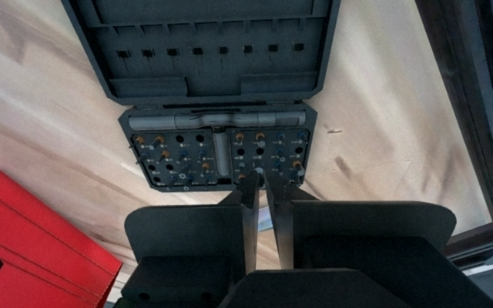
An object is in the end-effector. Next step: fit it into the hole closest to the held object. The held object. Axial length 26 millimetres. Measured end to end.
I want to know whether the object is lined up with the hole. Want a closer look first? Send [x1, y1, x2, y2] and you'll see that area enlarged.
[210, 120, 310, 220]
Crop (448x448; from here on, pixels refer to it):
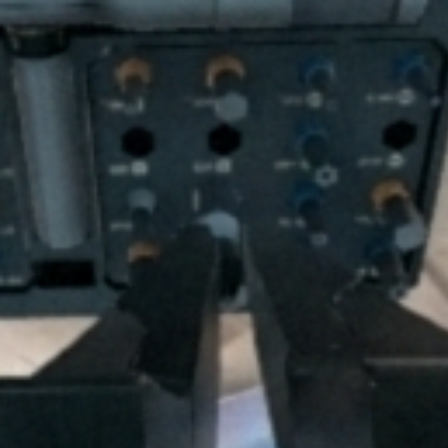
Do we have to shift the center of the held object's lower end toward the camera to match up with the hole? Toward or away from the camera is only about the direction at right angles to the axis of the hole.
no
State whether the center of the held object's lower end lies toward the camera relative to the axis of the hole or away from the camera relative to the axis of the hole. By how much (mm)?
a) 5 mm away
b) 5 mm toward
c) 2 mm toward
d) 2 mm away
b
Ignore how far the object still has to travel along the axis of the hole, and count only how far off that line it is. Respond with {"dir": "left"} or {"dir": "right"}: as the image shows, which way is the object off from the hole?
{"dir": "left"}
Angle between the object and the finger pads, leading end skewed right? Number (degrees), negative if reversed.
-1
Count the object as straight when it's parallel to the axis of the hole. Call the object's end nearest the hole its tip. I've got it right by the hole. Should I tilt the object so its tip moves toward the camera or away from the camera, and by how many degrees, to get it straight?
Tip away from the camera, 4°
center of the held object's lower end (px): [213, 190]
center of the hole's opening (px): [224, 140]
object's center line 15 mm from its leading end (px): [221, 249]
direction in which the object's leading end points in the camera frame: [-0.02, -0.57, 0.82]
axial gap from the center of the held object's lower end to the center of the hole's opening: 25 mm
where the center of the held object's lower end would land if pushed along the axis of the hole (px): [206, 123]
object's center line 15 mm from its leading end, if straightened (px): [220, 244]
